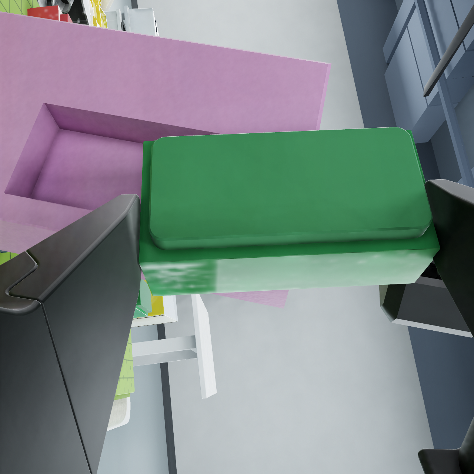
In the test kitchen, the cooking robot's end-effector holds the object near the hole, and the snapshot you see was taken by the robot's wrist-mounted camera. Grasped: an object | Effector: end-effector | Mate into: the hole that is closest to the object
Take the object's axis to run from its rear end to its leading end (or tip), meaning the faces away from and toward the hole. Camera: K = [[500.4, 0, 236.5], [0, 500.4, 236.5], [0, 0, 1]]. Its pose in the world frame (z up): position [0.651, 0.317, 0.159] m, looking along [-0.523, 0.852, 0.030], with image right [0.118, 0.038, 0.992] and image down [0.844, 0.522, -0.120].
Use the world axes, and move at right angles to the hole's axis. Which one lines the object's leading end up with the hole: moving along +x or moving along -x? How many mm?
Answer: 32.6 mm -x
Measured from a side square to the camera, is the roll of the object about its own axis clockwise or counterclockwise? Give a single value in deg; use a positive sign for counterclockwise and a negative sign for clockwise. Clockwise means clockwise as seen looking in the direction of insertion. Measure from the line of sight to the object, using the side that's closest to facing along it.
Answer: 13
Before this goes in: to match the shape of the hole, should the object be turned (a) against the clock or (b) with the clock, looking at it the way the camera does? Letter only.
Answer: b
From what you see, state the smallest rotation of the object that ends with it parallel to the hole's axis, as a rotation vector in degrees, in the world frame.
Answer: [2, 0, 5]
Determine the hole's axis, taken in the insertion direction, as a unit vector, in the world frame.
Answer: [-0.16, 0.99, 0.00]
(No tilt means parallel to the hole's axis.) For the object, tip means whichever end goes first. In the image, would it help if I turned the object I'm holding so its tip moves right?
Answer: Yes
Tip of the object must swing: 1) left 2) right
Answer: 2
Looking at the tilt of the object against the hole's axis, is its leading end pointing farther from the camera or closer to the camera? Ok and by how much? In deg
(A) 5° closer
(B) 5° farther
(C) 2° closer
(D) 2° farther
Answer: A
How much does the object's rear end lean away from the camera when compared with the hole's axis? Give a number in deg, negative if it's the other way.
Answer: 5
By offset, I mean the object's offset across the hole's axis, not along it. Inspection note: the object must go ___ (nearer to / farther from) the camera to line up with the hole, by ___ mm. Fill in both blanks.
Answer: Farther from, 36.7 mm
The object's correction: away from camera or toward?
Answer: Away from the camera.
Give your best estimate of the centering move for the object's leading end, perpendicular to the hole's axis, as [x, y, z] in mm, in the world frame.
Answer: [-32.6, -5.4, -40.9]
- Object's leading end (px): (278, 232)
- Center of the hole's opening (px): (125, 164)
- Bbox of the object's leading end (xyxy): [152, 175, 415, 296]
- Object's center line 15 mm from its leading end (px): (283, 201)
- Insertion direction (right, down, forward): [0.02, 0.38, 0.93]
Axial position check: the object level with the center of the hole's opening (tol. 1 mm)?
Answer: No
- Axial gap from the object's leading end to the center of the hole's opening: 12.7 mm
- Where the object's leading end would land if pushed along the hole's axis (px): (275, 249)
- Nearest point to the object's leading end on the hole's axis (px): (114, 141)
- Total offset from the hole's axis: 52.6 mm
